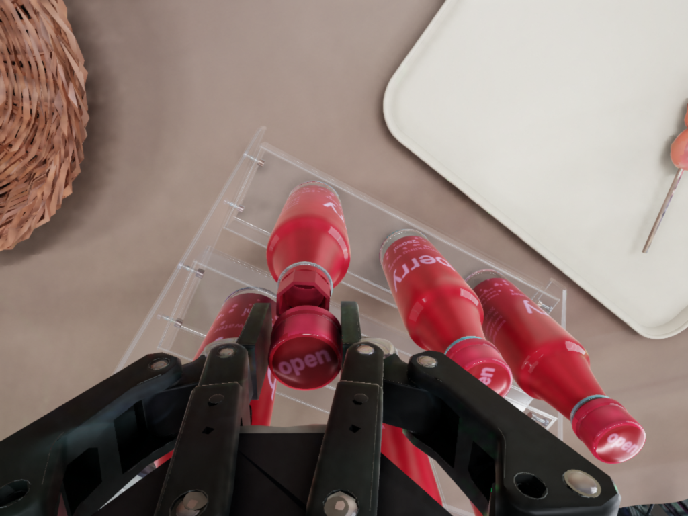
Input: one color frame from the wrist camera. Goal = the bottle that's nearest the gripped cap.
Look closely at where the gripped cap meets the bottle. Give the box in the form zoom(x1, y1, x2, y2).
zoom(220, 240, 380, 400)
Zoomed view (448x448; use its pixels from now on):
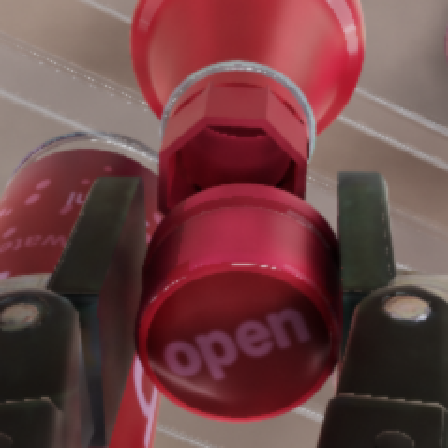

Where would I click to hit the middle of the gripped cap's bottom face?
[244, 268]

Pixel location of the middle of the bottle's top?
[232, 185]

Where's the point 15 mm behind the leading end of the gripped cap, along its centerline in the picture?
[239, 334]

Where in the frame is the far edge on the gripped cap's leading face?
[237, 347]

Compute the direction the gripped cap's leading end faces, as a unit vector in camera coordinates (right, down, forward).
[-0.04, -0.41, 0.91]

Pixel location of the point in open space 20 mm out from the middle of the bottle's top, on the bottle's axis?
[224, 253]

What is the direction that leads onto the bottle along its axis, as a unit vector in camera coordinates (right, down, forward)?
[-0.05, -0.34, 0.94]

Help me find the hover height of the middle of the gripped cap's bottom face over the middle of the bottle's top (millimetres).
9 mm

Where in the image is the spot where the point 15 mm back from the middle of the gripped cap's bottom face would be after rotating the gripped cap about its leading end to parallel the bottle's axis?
[240, 328]

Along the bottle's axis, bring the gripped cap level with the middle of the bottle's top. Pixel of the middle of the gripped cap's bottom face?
[247, 238]

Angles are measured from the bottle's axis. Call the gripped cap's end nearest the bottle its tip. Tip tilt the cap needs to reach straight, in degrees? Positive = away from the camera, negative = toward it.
+4°

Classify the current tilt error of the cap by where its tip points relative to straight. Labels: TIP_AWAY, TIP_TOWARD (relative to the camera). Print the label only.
TIP_TOWARD

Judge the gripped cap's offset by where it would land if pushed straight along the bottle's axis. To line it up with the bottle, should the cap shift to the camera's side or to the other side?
the camera's side

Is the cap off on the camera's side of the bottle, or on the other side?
the other side

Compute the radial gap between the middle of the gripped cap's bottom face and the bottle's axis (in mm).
9 mm
